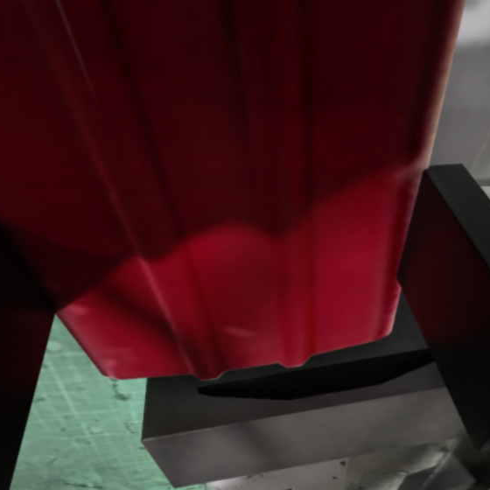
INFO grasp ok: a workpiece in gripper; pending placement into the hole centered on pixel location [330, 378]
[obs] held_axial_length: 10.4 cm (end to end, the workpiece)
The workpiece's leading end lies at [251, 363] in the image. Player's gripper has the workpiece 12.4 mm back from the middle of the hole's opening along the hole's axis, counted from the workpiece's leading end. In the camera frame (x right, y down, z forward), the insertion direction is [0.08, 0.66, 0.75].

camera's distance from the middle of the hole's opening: 10.7 cm
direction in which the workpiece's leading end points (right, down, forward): [0.04, 0.59, 0.81]
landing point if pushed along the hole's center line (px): [259, 395]
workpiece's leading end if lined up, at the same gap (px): [329, 345]
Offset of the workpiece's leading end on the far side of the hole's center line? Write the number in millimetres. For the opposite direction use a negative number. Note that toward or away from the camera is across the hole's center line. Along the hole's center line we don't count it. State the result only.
-2
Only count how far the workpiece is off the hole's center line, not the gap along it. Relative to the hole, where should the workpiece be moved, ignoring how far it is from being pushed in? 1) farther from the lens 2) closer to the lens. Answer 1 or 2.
1
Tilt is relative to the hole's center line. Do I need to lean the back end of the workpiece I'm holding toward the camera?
No.
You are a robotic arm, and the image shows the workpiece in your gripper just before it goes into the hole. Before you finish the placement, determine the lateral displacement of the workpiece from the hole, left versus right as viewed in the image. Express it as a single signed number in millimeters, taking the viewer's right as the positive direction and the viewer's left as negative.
-17 mm
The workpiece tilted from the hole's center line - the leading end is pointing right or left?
left
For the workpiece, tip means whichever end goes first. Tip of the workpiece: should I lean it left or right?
Right.
